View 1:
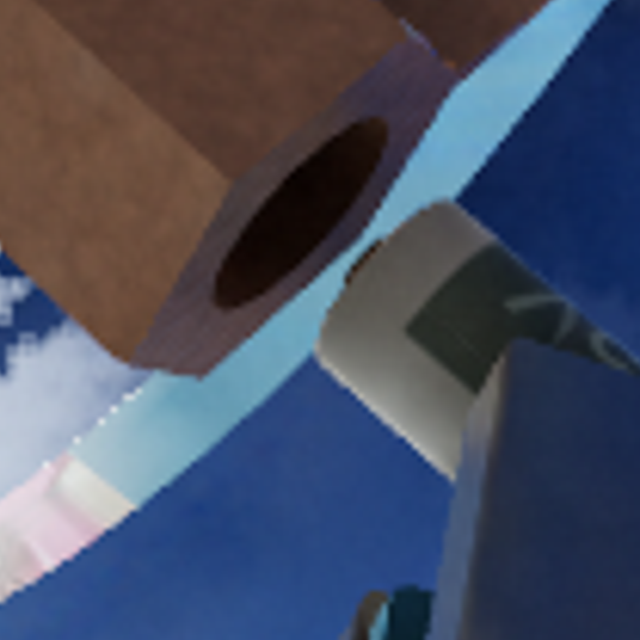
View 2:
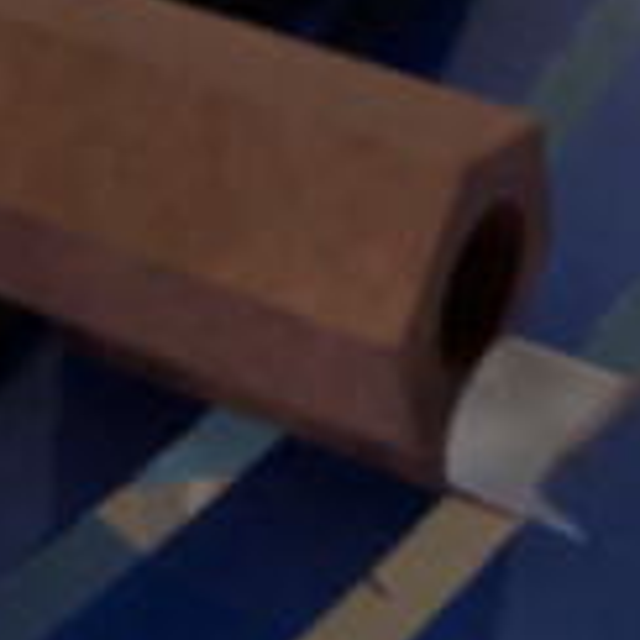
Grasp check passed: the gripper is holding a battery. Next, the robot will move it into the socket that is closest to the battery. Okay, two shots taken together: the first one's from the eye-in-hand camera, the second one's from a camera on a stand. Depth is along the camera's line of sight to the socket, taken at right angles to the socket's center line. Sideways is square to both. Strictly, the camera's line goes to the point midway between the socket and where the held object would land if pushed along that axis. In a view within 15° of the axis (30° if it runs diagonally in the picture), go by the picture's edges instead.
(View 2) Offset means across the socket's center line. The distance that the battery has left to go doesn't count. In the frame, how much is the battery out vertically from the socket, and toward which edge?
7.4 mm, toward the bottom edge
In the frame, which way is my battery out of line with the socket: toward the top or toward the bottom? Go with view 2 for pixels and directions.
bottom
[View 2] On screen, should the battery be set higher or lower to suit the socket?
higher
